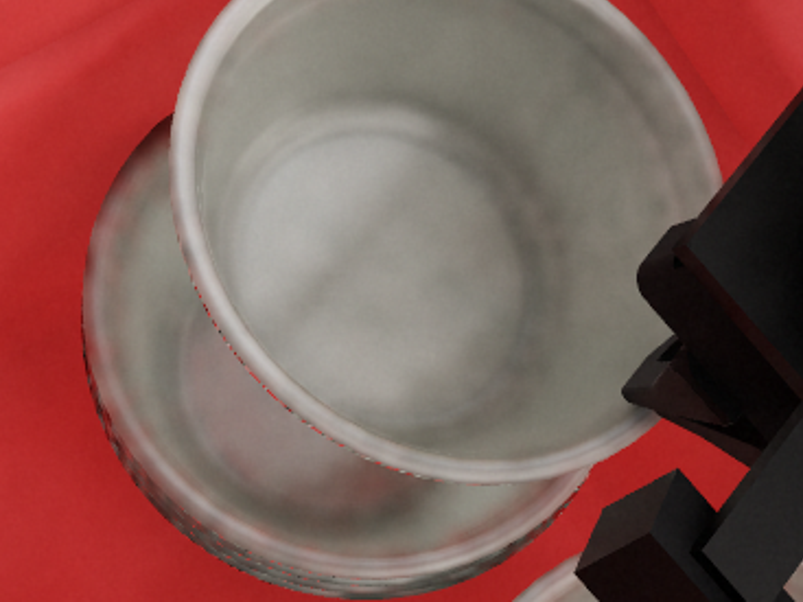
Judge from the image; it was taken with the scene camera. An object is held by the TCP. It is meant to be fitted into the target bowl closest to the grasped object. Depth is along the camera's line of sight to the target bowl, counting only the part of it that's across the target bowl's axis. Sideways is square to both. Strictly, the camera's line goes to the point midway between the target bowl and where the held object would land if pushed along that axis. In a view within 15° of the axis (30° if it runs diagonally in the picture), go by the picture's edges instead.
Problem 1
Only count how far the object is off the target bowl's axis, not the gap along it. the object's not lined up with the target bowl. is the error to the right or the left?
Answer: to the right
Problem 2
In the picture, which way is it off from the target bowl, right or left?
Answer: right
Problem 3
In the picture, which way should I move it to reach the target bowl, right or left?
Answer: left
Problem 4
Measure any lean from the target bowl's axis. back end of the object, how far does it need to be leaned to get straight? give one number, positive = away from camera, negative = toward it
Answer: -5°
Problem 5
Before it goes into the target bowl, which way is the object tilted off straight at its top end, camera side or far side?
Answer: Far side
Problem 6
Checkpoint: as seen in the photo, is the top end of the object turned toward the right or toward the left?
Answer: right
